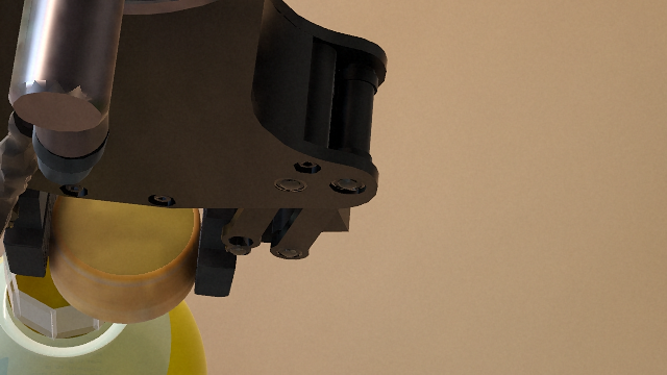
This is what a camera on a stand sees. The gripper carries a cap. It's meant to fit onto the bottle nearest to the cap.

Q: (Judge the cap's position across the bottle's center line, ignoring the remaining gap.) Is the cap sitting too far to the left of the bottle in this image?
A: No
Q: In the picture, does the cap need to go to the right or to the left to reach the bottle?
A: It needs to go to the left.
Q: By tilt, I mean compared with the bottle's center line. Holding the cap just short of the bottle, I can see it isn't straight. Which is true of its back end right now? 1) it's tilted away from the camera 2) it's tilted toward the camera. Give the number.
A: 1
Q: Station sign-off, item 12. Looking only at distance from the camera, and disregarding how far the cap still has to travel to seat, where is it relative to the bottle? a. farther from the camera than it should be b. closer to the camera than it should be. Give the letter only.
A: b
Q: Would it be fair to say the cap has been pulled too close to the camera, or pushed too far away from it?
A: pulled
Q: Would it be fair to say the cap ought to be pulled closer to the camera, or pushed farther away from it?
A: pushed
